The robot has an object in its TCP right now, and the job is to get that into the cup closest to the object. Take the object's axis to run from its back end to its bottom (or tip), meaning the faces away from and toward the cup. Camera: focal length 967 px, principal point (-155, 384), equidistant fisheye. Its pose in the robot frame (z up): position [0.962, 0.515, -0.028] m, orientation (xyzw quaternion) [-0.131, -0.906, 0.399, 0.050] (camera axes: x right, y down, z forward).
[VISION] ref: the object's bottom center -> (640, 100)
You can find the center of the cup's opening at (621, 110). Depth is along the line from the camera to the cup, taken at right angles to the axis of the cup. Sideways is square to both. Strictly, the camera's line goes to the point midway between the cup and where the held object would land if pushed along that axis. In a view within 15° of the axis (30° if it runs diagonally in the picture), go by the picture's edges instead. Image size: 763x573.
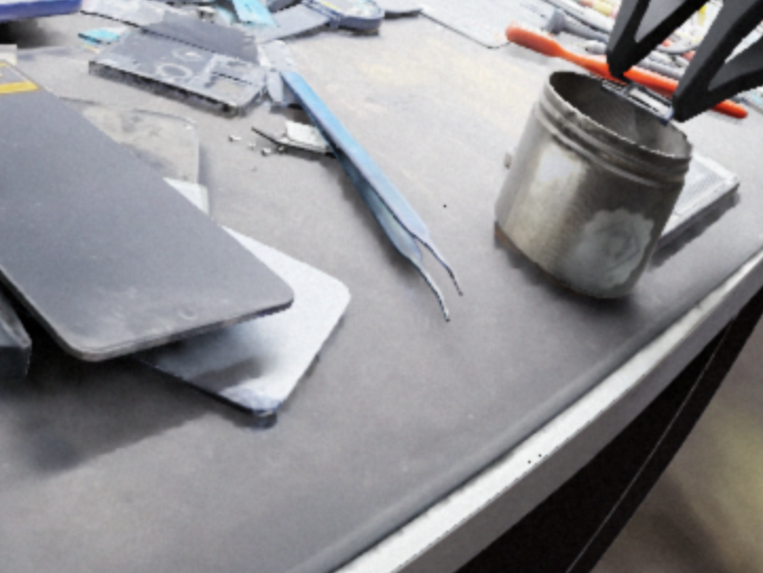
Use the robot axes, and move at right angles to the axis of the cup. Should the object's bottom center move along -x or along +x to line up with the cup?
+x

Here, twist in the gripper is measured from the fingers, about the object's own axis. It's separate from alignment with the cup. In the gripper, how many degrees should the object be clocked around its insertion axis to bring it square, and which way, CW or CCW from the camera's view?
13° CW

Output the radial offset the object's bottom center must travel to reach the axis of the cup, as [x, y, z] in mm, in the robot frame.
[6.4, -2.6, 0.0]

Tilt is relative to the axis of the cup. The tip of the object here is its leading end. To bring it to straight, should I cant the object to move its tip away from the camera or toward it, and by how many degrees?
Tip toward the camera, 12°

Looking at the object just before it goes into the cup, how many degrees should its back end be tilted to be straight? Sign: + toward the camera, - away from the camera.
-12°

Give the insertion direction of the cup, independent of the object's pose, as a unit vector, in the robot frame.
[0.00, 0.00, -1.00]

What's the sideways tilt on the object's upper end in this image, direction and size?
Left, 5°

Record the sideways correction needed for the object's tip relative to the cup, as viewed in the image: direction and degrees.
Left, 5°

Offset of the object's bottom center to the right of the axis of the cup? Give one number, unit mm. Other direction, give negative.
5.2

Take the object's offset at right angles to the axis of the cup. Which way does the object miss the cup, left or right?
right

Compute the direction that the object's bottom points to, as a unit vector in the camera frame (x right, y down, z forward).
[0.23, 0.67, 0.71]

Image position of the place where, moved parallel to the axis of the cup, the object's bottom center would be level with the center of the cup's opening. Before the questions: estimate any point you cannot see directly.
(635, 114)

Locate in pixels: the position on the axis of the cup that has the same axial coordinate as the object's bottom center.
(626, 97)
